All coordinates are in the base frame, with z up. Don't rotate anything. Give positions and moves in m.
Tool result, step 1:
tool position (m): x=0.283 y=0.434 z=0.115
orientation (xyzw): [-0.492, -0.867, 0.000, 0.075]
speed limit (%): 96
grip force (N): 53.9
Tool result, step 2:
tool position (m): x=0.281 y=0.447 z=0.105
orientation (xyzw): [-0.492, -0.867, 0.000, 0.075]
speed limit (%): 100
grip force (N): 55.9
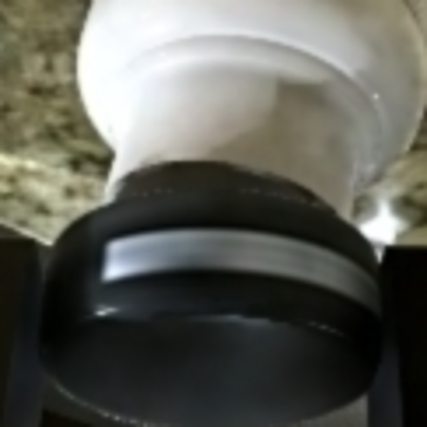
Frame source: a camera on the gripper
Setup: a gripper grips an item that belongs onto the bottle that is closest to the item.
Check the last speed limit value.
100%
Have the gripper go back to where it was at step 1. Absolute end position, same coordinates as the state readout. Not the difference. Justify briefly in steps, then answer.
Now at x=0.281 y=0.447 z=0.105
Move by x=0.002 y=-0.013 z=0.010
x: 0.281 + 0.002 = 0.283
y: 0.447 - 0.013 = 0.434
z: 0.105 + 0.010 = 0.115
Answer: x=0.283 y=0.434 z=0.115
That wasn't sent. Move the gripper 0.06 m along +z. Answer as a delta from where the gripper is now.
x=0.000 y=0.000 z=0.060
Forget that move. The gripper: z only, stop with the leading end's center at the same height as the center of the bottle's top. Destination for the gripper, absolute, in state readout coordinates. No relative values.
x=0.281 y=0.447 z=0.099
